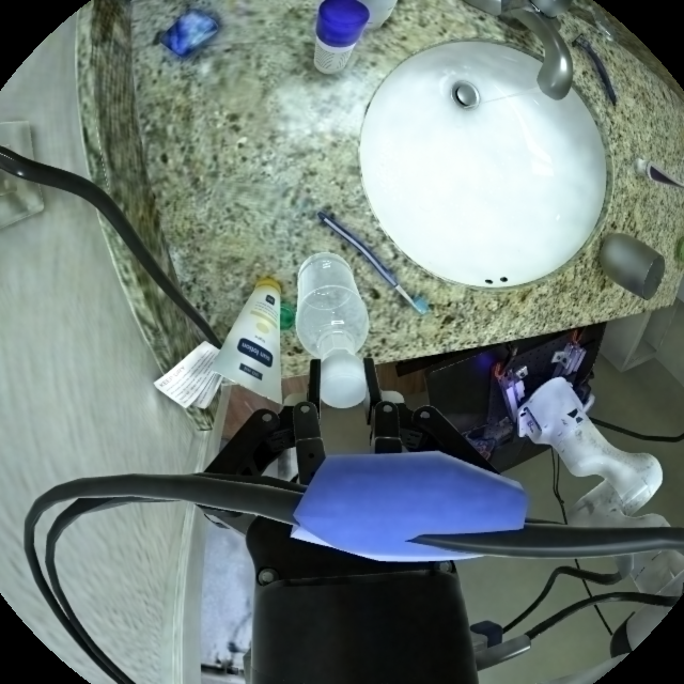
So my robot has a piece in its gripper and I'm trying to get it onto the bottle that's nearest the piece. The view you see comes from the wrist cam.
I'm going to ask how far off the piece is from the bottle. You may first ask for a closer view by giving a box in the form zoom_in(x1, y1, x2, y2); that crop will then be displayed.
zoom_in(290, 300, 400, 410)
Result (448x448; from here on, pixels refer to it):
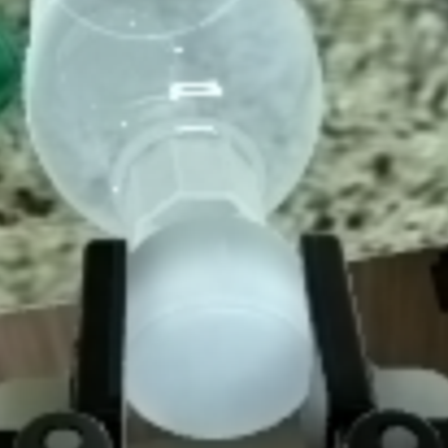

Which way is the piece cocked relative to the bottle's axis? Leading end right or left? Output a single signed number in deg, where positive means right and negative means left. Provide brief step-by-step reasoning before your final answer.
Leading end at (213, 289)
10 mm back along its center line: (215, 335)
If it were straight, that would be at (221, 333)
The difference has a component of 6.1 px left
At about 6.87 px/mm, that's 6.1 / 6.87 = 0.9 mm
Its rear end leans asin(0.9 / 10) = 5° that way, so its leading end points right
Answer: +5

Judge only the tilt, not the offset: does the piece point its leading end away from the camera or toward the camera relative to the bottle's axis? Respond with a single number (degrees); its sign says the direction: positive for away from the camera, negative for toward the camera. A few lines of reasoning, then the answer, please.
If it were straight, the piece would be seen about 41° from end-on
It's seen about 42° from end-on
Its rear end leans 42 - 41 = 1° away from the camera, so its leading end points toward the camera
Answer: -1

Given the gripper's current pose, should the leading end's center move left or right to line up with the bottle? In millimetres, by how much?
Left, 0.9 mm

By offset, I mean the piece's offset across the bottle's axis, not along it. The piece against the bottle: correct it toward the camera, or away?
away

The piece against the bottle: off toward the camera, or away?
toward the camera
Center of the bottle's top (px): (199, 245)
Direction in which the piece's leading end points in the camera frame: [-0.04, -0.59, 0.81]
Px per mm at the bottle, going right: 6.0
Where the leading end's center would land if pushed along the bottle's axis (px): (199, 216)
